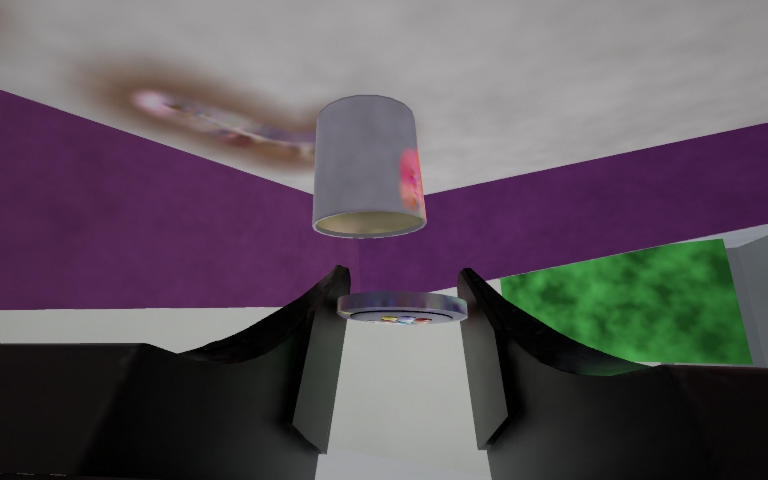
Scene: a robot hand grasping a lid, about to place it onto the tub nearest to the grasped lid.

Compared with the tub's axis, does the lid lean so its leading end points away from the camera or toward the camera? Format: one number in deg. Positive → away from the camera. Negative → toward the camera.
+8

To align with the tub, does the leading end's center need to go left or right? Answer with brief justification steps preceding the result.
Leading end at [401, 303], tub at [369, 226]
Gap along the axis ≈ 29.9 mm
Pushed straight on, it lands at [397, 225]
Its miss has a component of 27.3 px right
Scale that way ≈ 2.57 px/mm
Offset = 27.3 / 2.57 = 10.6 mm
Final answer: Left

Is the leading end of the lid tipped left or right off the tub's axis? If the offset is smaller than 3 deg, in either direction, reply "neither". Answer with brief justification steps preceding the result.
Leading end at [401, 303]
10 mm back along its center line: [400, 331]
If it were straight, that would be at [402, 331]
The difference has a component of 2.0 px left
At about 2.74 px/mm, that's 2.0 / 2.74 = 0.7 mm
Its tail end leans asin(0.7 / 10) = 4° that way, so its leading end points right
Final answer: Right

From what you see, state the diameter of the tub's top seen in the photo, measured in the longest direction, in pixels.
72

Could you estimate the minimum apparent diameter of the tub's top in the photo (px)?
17

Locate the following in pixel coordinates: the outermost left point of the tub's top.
[333, 228]

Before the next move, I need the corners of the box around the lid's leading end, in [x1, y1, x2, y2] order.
[337, 291, 466, 312]

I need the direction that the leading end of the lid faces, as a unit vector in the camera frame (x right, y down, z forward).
[0.03, -0.94, 0.33]

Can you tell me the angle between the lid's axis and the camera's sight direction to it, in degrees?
81
